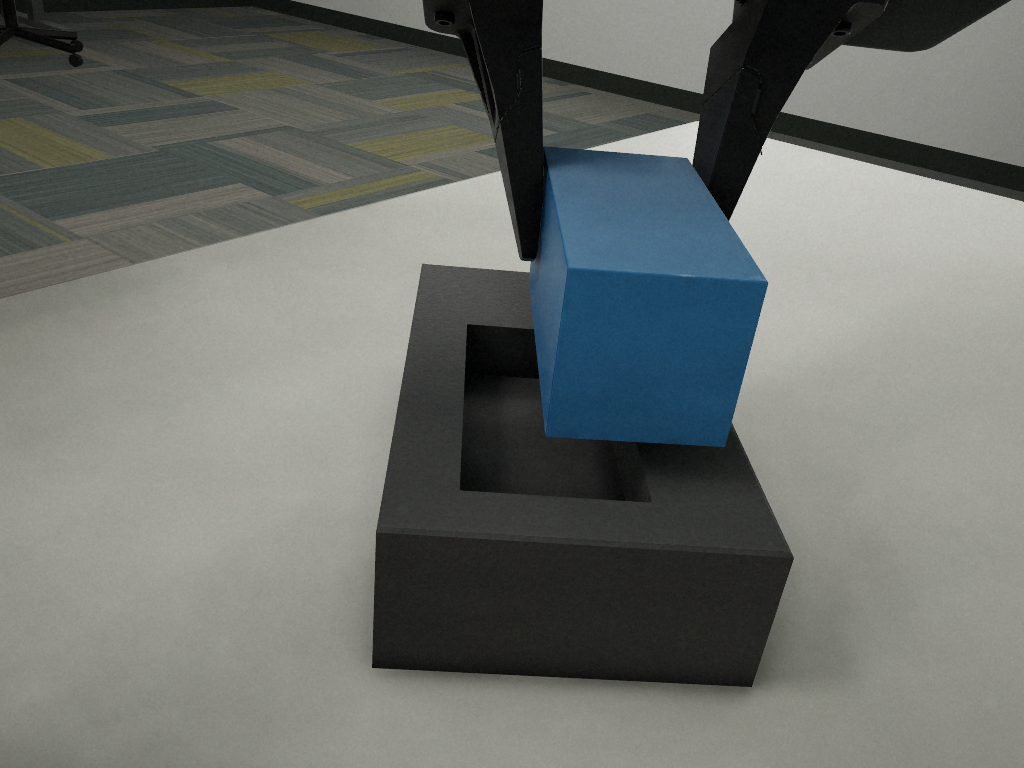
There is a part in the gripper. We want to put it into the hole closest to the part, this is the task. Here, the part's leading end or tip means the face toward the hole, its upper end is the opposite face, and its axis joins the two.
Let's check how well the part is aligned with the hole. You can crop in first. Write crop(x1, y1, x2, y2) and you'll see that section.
crop(370, 100, 920, 650)
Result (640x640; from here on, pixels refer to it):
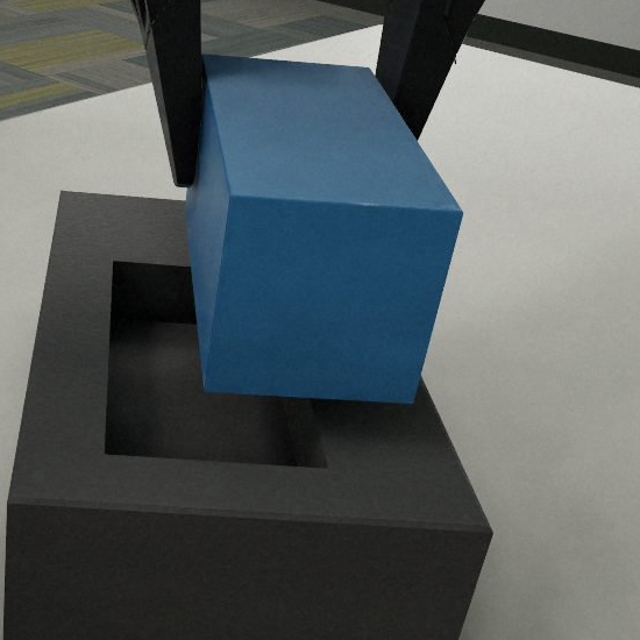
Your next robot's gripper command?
Tilt the part's upper end 2 degrees further from the camera, pivoting on its leading end. Shift the part 15 mm to the left and 10 mm nearer to the camera. Then push it straight in.
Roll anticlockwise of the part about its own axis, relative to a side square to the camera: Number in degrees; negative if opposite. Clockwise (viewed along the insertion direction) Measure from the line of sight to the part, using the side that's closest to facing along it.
12
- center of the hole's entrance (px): [204, 348]
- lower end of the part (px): [282, 293]
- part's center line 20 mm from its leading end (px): [296, 210]
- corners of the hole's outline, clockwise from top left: [112, 260], [275, 273], [328, 468], [104, 454]
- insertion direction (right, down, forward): [-0.10, 0.87, 0.49]
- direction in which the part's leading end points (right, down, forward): [-0.09, 0.85, 0.52]
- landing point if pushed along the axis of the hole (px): [275, 336]
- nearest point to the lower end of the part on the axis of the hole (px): [210, 304]
